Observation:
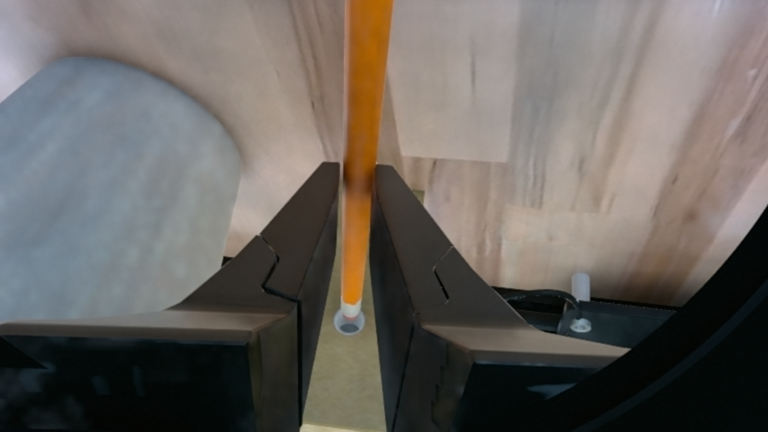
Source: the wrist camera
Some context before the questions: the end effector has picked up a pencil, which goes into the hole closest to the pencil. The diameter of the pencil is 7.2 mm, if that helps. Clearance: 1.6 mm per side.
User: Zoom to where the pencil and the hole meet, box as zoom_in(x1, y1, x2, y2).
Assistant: zoom_in(300, 240, 400, 340)
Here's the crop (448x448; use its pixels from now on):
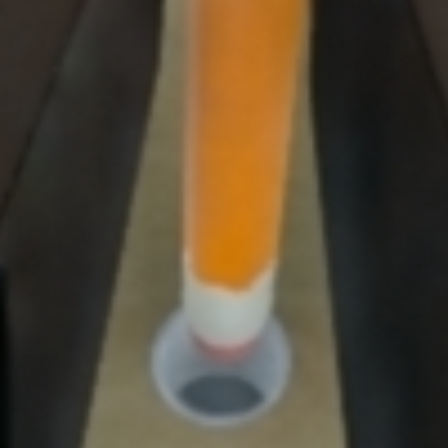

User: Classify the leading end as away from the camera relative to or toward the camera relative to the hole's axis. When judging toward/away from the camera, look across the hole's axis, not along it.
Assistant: Away

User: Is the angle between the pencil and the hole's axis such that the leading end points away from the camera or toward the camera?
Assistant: Away

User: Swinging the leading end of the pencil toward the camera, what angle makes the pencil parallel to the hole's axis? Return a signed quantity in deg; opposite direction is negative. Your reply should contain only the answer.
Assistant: 4.5

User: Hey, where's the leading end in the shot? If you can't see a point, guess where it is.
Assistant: x=225, y=327

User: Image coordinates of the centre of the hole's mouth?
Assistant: x=221, y=359

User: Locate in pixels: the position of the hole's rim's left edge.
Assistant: x=159, y=356

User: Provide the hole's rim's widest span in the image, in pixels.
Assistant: 124 px

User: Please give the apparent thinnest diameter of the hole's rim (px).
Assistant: 116 px

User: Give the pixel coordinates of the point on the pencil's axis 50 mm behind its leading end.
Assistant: x=240, y=90

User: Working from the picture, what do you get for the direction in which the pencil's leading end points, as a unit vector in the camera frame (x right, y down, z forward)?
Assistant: [-0.07, 0.47, 0.88]

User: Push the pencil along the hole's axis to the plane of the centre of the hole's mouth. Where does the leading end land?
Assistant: x=224, y=340

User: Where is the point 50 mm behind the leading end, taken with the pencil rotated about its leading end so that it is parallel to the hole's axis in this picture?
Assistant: x=239, y=38
